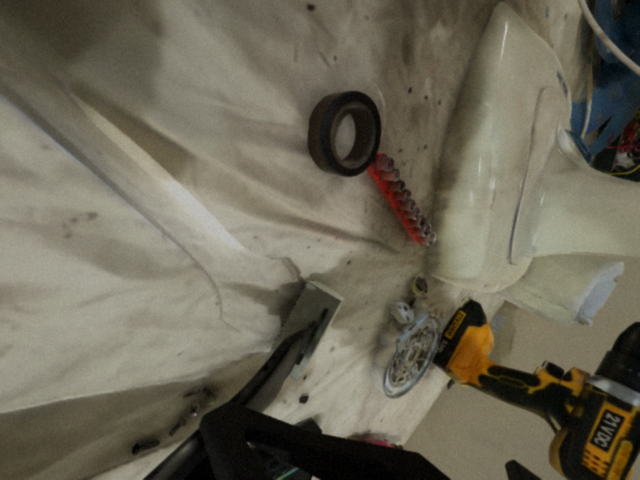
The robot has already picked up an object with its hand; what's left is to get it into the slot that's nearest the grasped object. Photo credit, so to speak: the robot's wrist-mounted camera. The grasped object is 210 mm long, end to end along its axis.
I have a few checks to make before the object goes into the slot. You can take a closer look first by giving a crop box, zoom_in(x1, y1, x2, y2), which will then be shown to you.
zoom_in(120, 200, 400, 480)
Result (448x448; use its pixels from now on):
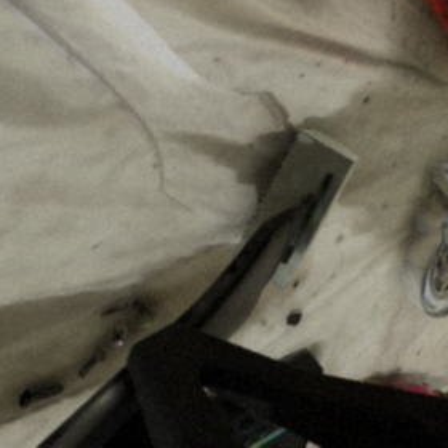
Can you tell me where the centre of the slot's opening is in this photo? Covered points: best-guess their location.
[305, 217]
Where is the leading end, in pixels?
[293, 233]
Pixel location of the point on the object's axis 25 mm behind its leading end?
[266, 258]
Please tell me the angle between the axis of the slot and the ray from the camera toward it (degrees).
18°
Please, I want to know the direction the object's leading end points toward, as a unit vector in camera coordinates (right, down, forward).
[0.33, -0.02, 0.94]
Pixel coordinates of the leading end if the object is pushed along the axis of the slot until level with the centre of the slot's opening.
[299, 227]
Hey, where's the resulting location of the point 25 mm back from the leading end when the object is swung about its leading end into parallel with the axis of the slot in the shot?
[275, 250]
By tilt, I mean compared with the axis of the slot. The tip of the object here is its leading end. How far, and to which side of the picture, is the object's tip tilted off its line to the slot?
8° to the right
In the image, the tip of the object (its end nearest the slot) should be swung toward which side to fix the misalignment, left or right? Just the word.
left
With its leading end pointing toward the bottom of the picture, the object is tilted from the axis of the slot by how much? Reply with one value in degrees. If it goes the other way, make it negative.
-8
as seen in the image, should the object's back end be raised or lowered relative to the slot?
it should be raised.
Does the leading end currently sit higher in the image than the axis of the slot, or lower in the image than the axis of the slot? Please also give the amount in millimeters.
Lower, 4.1 mm
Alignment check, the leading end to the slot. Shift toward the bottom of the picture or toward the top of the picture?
Up
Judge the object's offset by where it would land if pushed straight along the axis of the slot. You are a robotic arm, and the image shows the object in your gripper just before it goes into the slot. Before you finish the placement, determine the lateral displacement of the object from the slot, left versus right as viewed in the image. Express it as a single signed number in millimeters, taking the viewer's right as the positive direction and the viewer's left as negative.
-2.8 mm
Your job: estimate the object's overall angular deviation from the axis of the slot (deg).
11°
